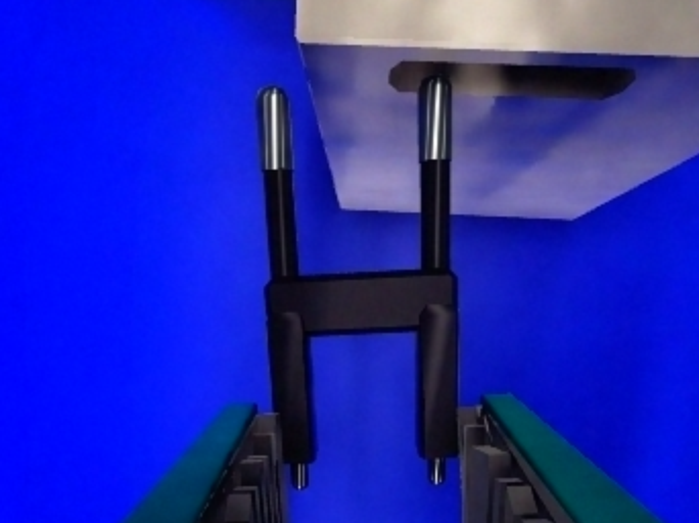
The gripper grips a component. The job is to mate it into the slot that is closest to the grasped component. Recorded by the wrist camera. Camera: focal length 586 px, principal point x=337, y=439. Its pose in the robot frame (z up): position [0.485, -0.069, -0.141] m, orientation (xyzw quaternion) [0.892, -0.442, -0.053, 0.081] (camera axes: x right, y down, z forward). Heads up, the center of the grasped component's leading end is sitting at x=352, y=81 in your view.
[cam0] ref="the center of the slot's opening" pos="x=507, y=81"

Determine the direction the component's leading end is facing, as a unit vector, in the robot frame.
[0.76, 0.64, 0.09]
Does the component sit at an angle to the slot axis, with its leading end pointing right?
no
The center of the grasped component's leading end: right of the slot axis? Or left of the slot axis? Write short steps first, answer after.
Leading end at x=352, y=81, slot at x=507, y=81
Gap along the axis ≈ 1.4 mm
Pushed straight in, it lands at x=353, y=67
Its miss has a component of 155.8 px left
Scale that way ≈ 8.76 px/mm
Offset = 155.8 / 8.76 = 17.8 mm
Answer: left
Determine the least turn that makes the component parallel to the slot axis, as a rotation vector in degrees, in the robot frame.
[-3, 4, -6]
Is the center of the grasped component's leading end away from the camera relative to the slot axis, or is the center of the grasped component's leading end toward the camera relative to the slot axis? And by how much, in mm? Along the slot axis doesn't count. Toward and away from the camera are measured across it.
toward, 3.3 mm
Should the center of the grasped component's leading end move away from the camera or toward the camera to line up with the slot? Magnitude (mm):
away, 3.3 mm
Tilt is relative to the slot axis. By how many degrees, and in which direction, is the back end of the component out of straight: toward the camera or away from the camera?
5°, away from the camera
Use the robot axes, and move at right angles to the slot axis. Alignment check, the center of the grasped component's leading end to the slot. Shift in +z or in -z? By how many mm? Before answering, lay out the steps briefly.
Move right ≈ 17.8 mm, along [0.56, -0.83, 0.10]
Move away from the camera ≈ 3.3 mm, along [0.06, -0.08, -0.99]
z: 17.8 × 0.1 + 3.3 × -0.99 = -1.5 mm
Answer: -z, 1.5 mm
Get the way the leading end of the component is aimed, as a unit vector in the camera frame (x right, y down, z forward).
[-0.05, -0.96, -0.27]
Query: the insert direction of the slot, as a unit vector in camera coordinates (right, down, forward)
[0.05, -0.98, -0.19]
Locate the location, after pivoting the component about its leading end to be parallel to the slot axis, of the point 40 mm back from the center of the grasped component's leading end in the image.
x=333, y=424
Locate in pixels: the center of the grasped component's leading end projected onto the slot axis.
x=506, y=94
